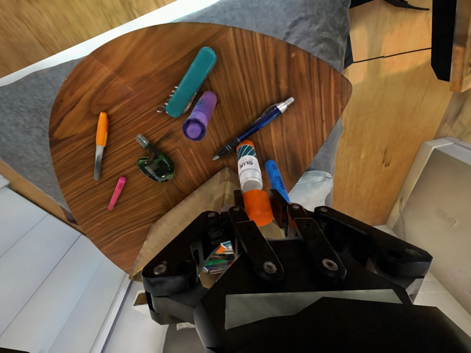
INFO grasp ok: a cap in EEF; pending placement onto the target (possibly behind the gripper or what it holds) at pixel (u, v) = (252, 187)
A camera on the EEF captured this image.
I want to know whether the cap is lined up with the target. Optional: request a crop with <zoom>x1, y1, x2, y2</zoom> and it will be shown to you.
<zoom>210, 140, 310, 240</zoom>
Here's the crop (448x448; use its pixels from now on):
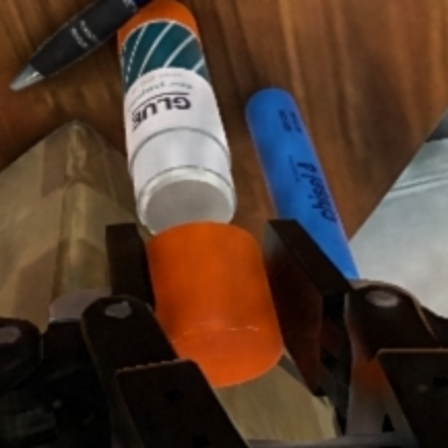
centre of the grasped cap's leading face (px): [197, 257]
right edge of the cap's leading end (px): [259, 248]
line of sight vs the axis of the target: 40°
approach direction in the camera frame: [-0.02, -0.59, 0.81]
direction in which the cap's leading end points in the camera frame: [-0.06, -0.75, 0.66]
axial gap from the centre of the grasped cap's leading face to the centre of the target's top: 17 mm
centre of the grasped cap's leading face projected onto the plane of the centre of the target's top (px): [189, 208]
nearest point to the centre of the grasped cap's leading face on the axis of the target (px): [196, 262]
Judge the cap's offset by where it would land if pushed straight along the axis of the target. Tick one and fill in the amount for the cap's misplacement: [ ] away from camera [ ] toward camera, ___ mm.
Toward camera, 2 mm
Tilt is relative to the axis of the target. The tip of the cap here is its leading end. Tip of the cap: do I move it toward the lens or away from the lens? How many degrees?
Away from the lens, 13°
